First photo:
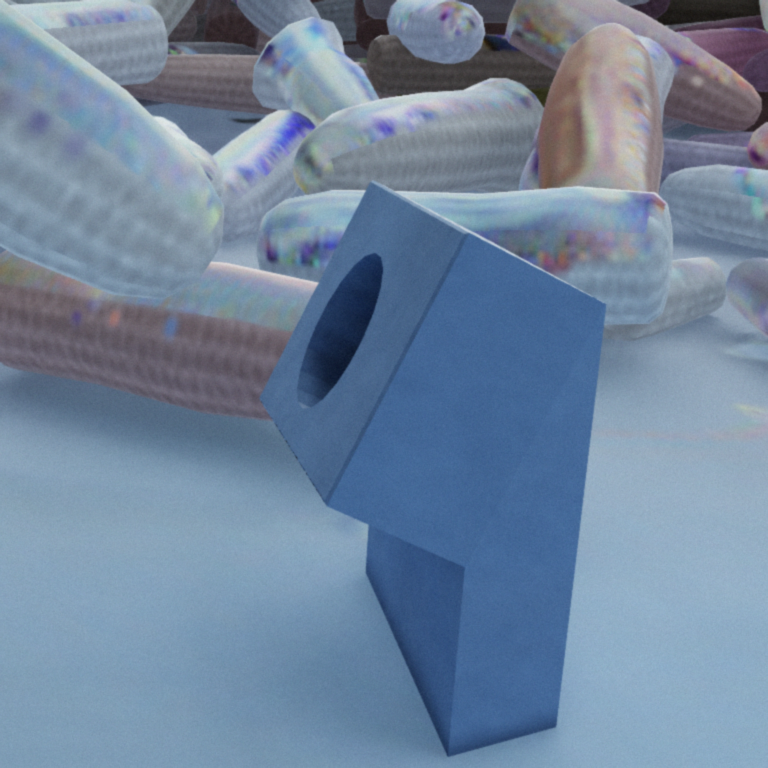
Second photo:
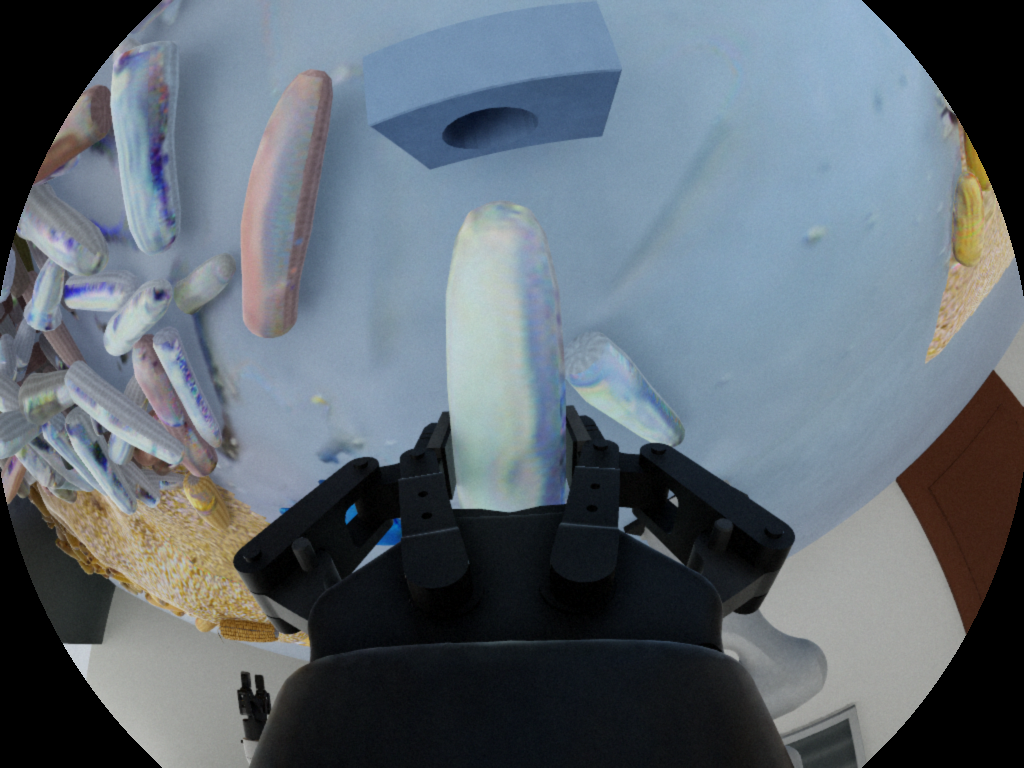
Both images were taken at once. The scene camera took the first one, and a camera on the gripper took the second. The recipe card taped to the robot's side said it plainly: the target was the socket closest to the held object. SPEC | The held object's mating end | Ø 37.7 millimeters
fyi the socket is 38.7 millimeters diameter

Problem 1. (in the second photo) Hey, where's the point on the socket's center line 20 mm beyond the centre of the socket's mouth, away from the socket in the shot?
(498, 173)
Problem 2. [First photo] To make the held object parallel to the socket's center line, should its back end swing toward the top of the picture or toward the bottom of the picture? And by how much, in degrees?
down, 8°
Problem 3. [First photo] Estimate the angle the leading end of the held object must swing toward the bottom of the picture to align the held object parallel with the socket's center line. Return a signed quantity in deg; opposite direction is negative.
-8
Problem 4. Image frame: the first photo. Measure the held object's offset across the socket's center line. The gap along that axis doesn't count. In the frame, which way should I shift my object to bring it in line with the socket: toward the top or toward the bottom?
bottom
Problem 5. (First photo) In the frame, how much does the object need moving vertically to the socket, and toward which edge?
1.0 mm, toward the bottom edge
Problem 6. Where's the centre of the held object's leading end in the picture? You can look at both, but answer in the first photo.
(207, 262)
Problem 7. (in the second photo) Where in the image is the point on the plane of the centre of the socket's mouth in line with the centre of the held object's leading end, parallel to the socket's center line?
(485, 130)
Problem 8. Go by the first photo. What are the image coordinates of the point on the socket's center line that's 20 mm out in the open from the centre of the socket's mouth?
(261, 293)
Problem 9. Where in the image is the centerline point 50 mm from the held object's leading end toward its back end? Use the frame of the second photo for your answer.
(505, 332)
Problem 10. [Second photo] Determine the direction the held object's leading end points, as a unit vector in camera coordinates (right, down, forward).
[-0.05, -0.99, -0.16]
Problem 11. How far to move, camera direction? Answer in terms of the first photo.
2.0 mm toward the camera.
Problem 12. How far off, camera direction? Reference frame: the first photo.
2.0 mm too far from the camera.
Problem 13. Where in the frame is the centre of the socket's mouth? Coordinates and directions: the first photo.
(338, 330)
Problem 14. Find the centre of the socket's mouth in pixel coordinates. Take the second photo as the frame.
(490, 130)
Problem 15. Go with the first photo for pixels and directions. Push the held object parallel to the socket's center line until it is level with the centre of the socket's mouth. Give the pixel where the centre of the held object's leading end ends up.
(338, 325)
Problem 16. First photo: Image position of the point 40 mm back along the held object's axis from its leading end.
(53, 160)
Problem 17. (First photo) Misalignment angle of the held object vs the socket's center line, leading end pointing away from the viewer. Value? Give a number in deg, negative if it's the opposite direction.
-6
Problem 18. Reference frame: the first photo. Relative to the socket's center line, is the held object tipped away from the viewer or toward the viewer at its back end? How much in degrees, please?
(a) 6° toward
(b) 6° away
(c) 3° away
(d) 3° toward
b
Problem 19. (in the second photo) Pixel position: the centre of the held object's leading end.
(499, 205)
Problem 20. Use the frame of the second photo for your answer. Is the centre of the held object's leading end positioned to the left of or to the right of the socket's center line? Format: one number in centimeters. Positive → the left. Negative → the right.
+0.21
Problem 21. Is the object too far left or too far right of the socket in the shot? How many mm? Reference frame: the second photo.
Left, 2.1 mm
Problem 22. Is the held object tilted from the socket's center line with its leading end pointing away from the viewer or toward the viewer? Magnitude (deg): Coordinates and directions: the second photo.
away, 6°
